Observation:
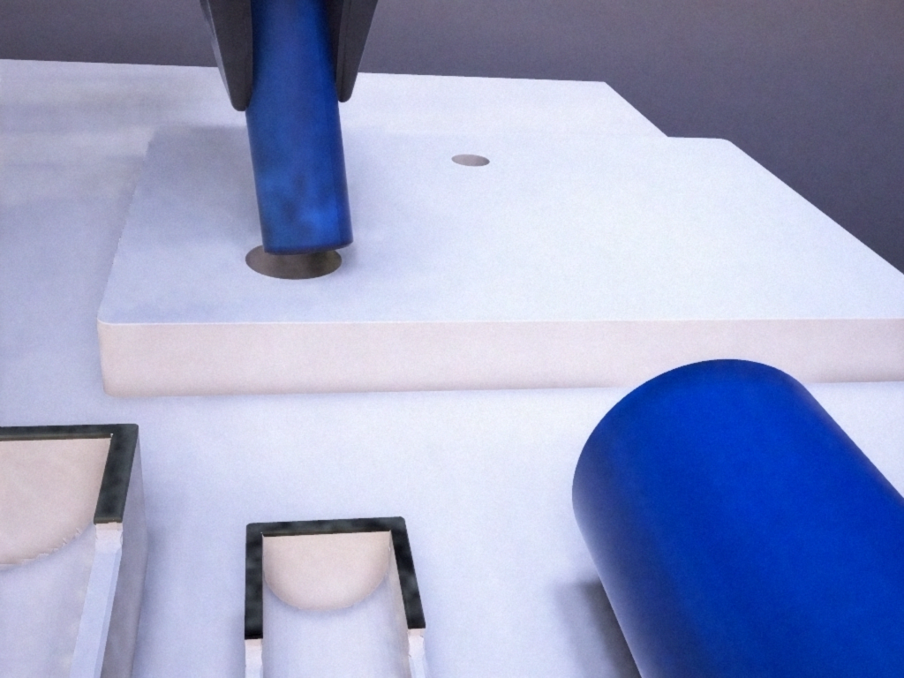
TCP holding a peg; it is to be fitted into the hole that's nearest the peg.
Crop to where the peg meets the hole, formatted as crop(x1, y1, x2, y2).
crop(30, 0, 530, 500)
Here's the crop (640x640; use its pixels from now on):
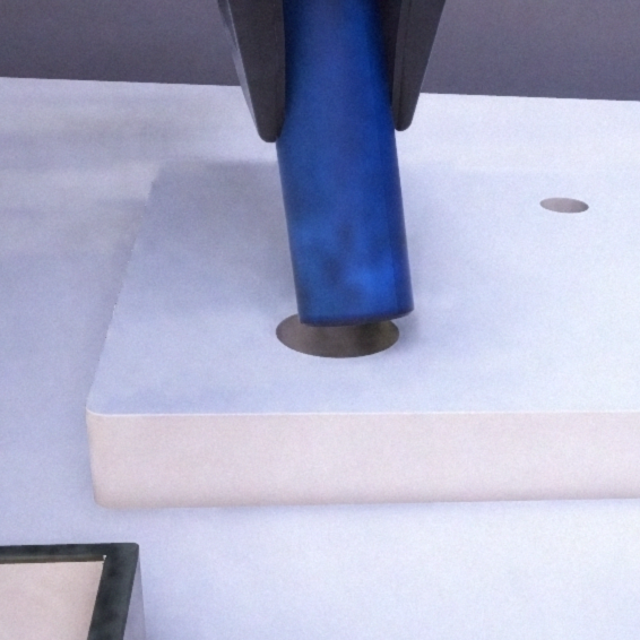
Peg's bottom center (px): (357, 318)
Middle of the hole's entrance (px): (337, 331)
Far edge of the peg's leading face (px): (359, 311)
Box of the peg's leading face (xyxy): [299, 309, 415, 327]
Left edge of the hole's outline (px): (276, 330)
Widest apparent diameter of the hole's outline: 122 px
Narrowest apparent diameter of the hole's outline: 49 px
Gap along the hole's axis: 3.8 mm
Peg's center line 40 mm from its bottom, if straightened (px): (361, 19)
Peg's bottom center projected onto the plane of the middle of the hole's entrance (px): (357, 343)
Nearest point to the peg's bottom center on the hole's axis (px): (338, 306)
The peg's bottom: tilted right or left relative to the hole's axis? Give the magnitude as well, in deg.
Right, 7°
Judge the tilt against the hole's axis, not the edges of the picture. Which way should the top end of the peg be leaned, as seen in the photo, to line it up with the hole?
Right
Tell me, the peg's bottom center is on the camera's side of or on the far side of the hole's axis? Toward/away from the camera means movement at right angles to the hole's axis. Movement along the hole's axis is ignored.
Camera's side
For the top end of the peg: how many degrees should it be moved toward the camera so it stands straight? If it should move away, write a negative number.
+17°
